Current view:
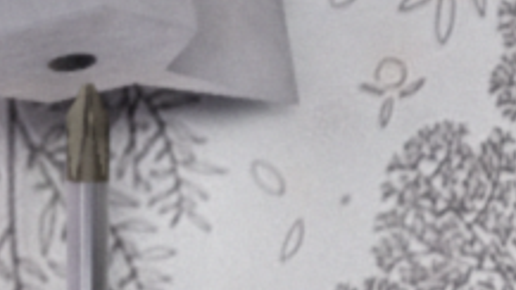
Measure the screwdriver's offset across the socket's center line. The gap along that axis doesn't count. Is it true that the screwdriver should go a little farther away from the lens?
Yes

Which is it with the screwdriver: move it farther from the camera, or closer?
Move it farther from the camera, 3 mm.

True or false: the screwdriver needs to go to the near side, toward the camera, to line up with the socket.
False

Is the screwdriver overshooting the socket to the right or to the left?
right

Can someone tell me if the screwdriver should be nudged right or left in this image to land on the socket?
It should be nudged left.

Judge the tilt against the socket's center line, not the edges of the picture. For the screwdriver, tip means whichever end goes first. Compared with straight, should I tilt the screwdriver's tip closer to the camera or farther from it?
Farther from the camera.

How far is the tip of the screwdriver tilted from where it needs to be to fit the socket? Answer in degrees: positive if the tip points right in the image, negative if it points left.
+8°
